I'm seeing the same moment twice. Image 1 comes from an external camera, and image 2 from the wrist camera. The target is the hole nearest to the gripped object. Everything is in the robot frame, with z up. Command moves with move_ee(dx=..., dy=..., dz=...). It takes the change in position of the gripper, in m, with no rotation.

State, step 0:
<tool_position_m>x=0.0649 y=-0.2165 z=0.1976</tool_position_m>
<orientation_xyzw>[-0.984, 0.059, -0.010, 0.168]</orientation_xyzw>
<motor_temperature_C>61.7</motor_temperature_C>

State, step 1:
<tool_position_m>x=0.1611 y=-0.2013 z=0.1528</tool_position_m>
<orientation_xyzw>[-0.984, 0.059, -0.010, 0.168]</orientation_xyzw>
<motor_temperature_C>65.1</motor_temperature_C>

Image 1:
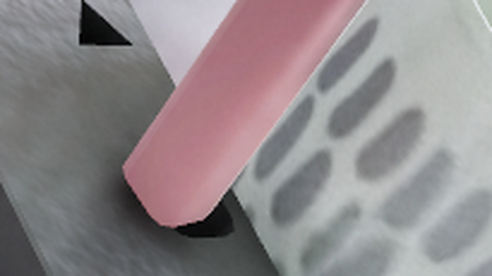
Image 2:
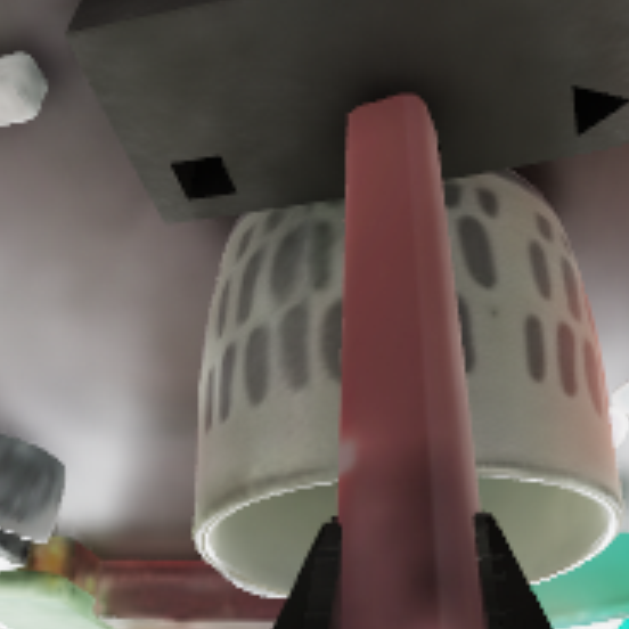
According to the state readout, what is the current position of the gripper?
x=0.1611 y=-0.2013 z=0.1528
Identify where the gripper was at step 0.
x=0.0649 y=-0.2165 z=0.1976
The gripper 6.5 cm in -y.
move_ee(dx=0.0000, dy=-0.0650, dz=0.0000)
